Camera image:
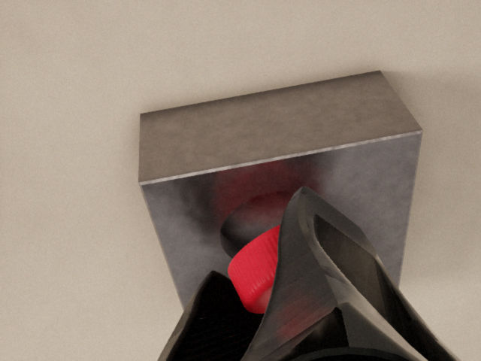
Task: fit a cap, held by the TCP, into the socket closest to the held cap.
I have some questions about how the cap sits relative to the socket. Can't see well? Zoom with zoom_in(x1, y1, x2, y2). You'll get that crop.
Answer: zoom_in(190, 130, 400, 340)
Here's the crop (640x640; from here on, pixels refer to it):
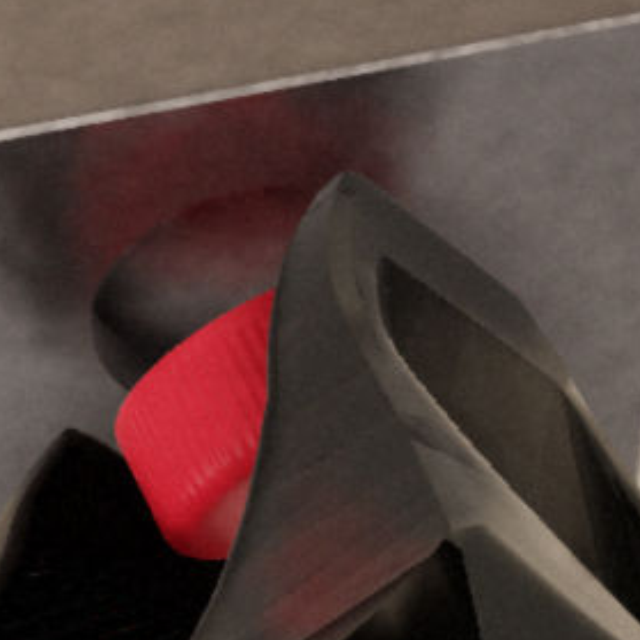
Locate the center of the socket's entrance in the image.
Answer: (256, 310)
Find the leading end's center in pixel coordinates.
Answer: (271, 362)
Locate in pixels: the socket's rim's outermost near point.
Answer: (225, 193)
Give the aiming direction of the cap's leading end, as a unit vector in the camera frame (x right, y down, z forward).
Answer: [-0.41, -0.77, 0.49]
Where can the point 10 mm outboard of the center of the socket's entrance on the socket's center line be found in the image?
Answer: (277, 392)
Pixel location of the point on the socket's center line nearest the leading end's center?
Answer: (272, 374)
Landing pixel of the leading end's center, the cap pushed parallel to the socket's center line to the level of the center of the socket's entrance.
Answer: (254, 298)
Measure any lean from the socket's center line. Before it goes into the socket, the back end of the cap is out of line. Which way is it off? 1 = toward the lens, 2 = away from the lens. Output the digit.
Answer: 2
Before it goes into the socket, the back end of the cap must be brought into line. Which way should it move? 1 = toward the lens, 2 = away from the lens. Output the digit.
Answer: 1
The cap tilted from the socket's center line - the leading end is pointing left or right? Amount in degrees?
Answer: 13 deg left
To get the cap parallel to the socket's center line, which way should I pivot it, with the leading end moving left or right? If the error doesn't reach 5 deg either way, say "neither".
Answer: right
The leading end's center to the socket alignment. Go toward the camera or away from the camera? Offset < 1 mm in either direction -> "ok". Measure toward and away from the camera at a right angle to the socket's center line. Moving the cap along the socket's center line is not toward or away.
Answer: away
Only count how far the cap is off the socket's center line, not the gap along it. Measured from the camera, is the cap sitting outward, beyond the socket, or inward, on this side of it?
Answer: Inward
